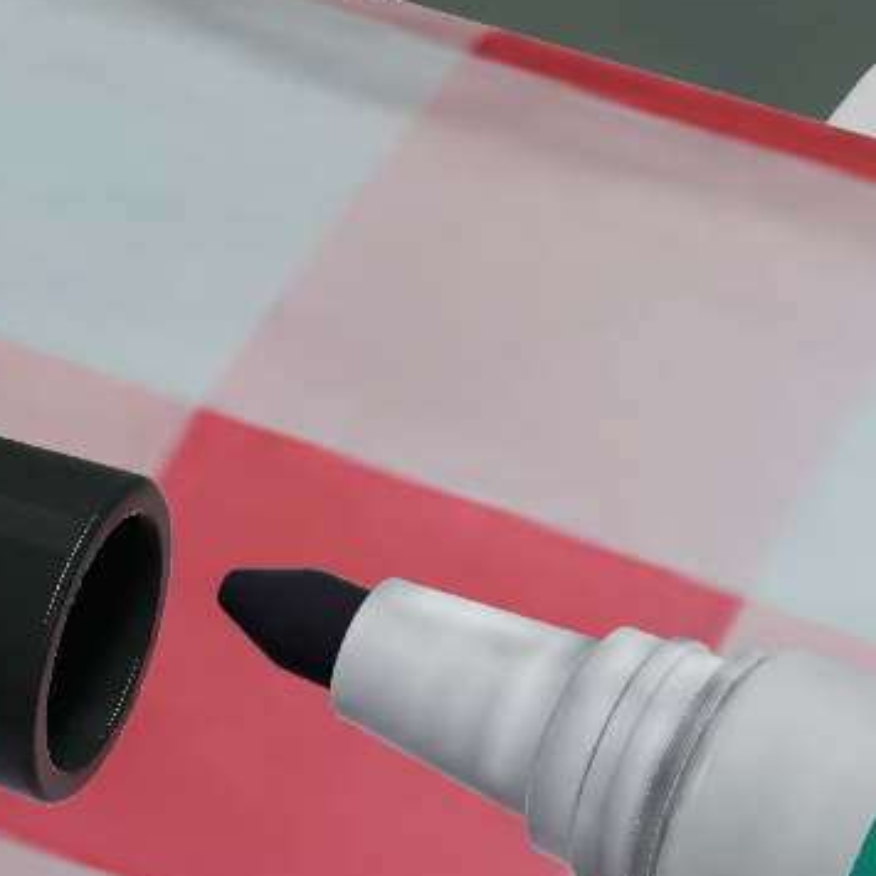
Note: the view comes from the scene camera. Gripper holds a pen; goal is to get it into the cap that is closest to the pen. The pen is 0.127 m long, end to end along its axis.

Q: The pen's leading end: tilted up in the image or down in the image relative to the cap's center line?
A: Up
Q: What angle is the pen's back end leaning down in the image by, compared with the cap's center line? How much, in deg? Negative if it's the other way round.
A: 5
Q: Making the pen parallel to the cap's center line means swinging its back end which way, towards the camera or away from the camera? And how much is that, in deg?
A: Away, 1°
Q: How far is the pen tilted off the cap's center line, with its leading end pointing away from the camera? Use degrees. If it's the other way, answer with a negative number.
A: 1
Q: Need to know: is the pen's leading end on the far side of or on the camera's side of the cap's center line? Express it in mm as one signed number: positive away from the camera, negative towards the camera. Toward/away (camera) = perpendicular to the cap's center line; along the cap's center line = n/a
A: -2.1
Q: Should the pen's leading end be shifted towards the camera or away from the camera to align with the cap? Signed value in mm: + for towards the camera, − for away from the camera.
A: -2.1
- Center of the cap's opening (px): (103,643)
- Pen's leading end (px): (224,586)
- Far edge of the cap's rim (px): (142,654)
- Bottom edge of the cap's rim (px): (63,771)
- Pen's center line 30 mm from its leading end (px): (791,827)
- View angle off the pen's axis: 72°
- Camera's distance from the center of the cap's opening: 47.7 cm
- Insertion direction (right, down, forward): [-0.91, -0.28, 0.32]
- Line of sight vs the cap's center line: 72°
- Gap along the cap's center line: 5.5 mm
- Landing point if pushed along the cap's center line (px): (118,553)
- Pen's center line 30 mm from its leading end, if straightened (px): (815,770)
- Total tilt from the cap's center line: 6°
